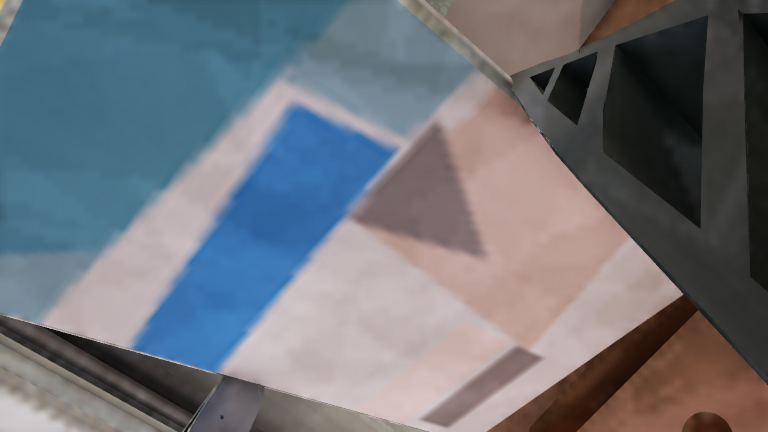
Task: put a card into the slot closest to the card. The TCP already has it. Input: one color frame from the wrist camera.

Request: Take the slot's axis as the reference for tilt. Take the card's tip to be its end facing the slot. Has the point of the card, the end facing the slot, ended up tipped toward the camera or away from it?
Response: Away from it
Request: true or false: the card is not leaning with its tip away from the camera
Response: false
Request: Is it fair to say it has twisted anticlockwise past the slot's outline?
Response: No
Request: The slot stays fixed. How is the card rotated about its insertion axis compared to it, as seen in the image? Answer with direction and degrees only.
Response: clockwise 7.9 degrees
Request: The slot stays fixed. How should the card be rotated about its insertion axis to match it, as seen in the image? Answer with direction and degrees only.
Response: counterclockwise 7.9 degrees
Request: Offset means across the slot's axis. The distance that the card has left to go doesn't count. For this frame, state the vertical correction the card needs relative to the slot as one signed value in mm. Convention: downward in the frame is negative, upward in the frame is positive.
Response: +6.2 mm
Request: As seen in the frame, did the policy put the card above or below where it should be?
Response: Below
